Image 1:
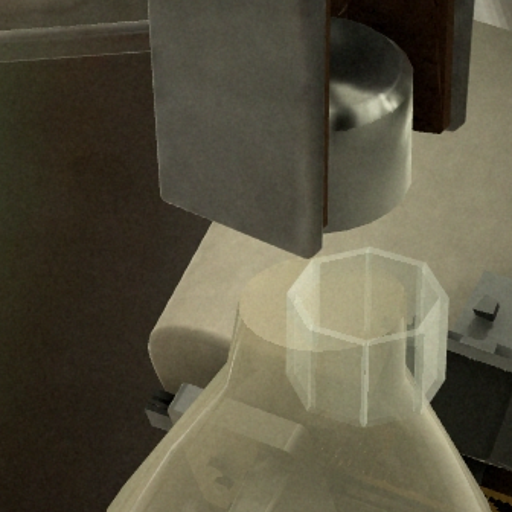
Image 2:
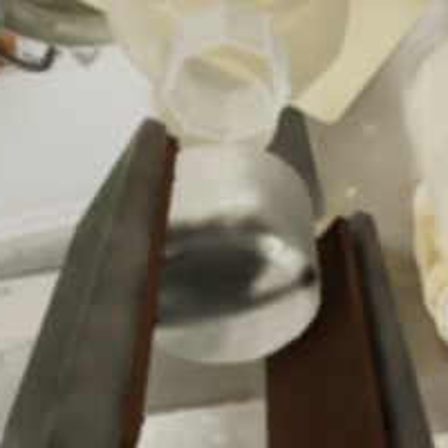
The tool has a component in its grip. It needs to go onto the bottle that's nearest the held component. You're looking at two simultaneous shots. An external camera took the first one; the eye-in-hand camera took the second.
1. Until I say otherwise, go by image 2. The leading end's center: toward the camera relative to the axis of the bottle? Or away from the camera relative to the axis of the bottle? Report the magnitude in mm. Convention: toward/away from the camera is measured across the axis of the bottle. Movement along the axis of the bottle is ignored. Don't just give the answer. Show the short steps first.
Image 2: leading end at (223, 210), bottle at (225, 93)
Image 1: leading end at (311, 174), bottle at (368, 294)
Let g be the gap along the axis, d the offset away from image 2's camera, and s the offset to the right in image 2
s ≈ 0.5 mm
In image 2 it looks 20.1 mm out along the axis: 0.57 g + 0.82 d = 20.1
In image 1 it looks 17.8 mm out along the axis: 0.79 g + 0.05 d - 0.61 s = 17.8
Solving: g = 22.3 mm, d = 9.0 mm
Answer: Away, 9.0 mm

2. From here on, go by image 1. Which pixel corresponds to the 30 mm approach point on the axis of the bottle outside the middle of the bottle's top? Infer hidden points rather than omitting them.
(372, 134)

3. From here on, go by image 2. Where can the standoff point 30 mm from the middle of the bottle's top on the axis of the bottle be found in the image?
(221, 203)

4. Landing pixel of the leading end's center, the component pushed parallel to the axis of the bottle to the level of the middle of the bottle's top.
(227, 130)

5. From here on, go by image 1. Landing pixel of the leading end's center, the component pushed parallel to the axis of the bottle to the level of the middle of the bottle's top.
(309, 292)
